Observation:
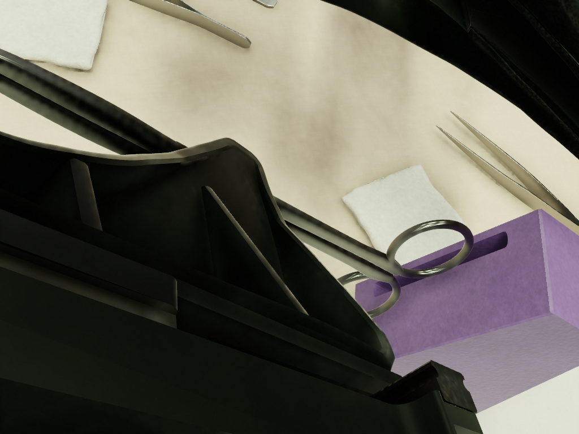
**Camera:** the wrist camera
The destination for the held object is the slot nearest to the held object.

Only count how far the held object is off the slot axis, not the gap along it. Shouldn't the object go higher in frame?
Yes

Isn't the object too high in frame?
No

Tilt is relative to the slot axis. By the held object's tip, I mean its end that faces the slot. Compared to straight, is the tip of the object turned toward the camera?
No

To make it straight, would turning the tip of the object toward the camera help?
Yes

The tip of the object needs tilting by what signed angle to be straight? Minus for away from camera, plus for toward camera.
+10°

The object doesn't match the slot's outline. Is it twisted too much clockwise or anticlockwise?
anticlockwise

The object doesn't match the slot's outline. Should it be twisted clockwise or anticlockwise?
clockwise

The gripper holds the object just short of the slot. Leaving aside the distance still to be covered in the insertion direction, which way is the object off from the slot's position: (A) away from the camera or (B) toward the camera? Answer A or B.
B
